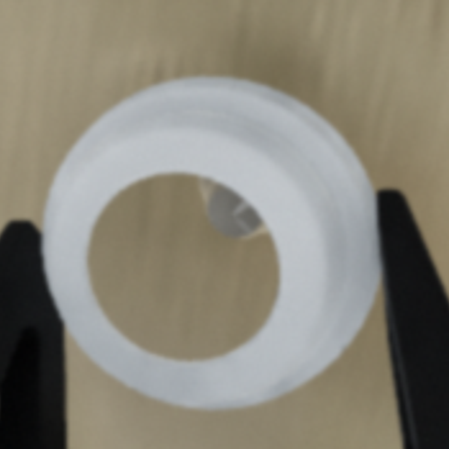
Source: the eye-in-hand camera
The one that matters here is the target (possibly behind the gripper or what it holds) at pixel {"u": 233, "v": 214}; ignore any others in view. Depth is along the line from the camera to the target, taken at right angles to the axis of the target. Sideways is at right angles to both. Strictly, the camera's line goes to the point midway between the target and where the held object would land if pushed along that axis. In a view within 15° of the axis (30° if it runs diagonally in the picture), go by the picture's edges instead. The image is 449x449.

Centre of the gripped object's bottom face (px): [213, 242]
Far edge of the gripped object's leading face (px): [131, 367]
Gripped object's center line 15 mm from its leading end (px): [193, 259]
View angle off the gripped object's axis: 14°
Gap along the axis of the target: 14 mm
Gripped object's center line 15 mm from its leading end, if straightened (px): [187, 283]
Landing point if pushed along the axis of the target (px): [232, 212]
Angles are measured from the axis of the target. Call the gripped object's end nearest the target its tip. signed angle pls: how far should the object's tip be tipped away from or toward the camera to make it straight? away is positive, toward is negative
-14°
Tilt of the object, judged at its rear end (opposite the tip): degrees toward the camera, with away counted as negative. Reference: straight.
14°
